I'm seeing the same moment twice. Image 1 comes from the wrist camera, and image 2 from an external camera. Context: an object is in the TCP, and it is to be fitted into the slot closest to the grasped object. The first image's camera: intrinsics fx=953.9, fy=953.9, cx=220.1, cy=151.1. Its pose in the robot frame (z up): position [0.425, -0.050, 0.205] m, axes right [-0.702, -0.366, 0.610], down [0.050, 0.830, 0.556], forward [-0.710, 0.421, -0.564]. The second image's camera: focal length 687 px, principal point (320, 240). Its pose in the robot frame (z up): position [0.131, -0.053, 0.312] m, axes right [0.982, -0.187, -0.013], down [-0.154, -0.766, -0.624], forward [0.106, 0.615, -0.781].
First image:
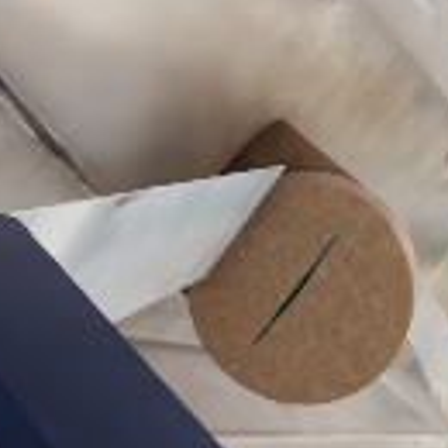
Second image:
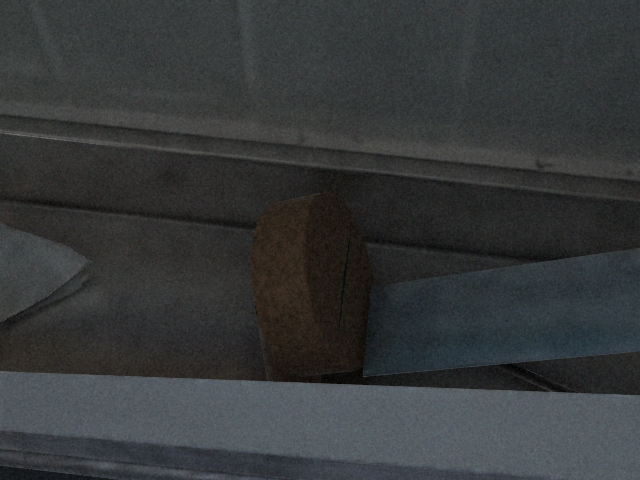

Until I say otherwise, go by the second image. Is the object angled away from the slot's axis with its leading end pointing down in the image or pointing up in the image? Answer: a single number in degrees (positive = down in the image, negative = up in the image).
-1
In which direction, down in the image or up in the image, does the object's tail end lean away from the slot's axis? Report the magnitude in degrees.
1° down
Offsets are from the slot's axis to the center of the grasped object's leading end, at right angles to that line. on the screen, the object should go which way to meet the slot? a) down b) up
b
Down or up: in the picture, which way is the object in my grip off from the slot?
down
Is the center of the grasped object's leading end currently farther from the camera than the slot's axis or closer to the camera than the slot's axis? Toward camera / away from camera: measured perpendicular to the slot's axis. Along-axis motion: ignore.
farther
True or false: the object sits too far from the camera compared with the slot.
True
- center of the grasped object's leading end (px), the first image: (244, 221)
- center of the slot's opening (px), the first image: (296, 291)
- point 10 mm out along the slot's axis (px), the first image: (290, 296)
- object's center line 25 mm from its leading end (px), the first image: (224, 228)
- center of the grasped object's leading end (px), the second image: (367, 329)
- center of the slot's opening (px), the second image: (344, 279)
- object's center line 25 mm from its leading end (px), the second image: (418, 323)
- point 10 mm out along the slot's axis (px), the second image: (365, 276)
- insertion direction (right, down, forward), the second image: [-0.91, 0.17, 0.39]
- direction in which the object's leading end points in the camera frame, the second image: [-0.91, 0.16, 0.37]
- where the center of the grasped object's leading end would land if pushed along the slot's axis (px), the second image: (366, 329)
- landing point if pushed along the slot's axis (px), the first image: (244, 221)
